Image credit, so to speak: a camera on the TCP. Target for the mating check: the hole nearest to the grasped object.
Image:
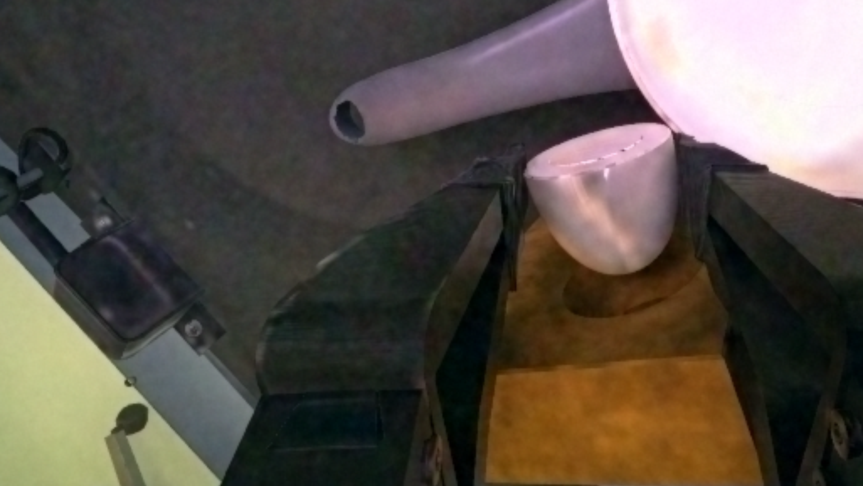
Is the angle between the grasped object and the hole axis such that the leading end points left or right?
Left

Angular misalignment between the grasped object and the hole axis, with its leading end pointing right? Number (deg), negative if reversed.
-4

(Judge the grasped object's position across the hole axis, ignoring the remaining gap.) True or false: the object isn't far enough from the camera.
True

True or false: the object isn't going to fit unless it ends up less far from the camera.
False

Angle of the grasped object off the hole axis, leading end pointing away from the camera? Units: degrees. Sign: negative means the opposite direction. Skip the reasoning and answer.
0

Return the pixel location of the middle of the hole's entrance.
[632, 271]

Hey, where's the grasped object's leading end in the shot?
[630, 266]

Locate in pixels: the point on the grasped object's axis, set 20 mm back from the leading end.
[608, 190]

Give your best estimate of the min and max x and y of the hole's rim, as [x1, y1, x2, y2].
[562, 234, 704, 317]

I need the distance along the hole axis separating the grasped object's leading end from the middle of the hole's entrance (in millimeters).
2 mm

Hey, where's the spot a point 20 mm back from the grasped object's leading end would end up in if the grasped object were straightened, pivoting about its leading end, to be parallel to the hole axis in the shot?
[602, 192]

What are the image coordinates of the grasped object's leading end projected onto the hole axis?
[629, 264]

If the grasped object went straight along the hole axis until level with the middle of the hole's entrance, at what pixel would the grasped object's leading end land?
[633, 274]

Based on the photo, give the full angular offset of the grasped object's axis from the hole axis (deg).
4 degrees
